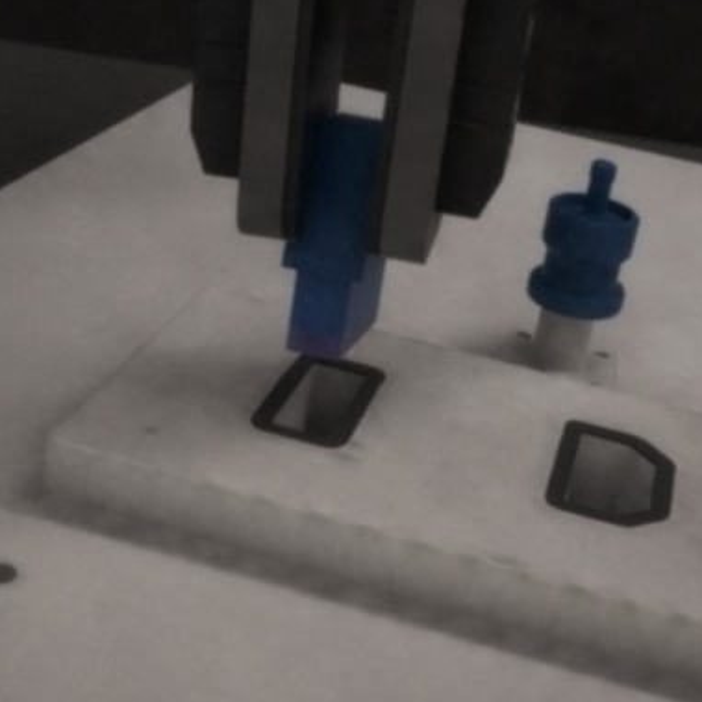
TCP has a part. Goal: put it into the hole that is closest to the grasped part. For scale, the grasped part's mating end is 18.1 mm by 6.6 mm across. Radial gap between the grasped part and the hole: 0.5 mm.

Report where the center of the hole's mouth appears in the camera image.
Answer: [321, 396]

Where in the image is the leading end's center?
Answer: [332, 335]

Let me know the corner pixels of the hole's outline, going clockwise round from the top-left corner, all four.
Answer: [314, 359], [369, 373], [328, 438], [267, 422]

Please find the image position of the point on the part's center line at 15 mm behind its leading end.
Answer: [351, 218]

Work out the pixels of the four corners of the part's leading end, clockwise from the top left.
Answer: [285, 350], [327, 311], [376, 322], [338, 362]

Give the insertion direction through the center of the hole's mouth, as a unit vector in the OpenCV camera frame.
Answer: [-0.17, 0.93, 0.32]

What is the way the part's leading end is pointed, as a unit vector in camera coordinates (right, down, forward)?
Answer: [-0.16, 0.96, 0.22]

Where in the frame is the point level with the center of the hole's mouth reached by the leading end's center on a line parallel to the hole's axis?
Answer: [322, 396]

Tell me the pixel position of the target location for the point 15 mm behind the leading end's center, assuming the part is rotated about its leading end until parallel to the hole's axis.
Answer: [351, 222]

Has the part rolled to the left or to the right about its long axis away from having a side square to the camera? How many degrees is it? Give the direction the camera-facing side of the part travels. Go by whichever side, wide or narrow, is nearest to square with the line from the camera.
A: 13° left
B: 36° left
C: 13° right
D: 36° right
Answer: A

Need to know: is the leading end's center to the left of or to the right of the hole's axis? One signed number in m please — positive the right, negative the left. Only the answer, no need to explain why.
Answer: 0.0001

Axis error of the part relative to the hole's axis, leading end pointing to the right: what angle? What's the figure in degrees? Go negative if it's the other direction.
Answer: 1

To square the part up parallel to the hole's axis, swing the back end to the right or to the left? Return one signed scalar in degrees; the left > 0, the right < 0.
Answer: -1

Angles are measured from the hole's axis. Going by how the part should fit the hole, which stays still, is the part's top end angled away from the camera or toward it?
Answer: The top end is angled 6 degrees away from the camera.

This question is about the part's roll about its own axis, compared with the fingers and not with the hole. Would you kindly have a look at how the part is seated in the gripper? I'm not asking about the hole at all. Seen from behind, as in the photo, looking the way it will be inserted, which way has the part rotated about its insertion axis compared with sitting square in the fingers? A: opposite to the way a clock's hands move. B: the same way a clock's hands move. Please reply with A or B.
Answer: B

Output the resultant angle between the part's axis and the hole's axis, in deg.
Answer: 6
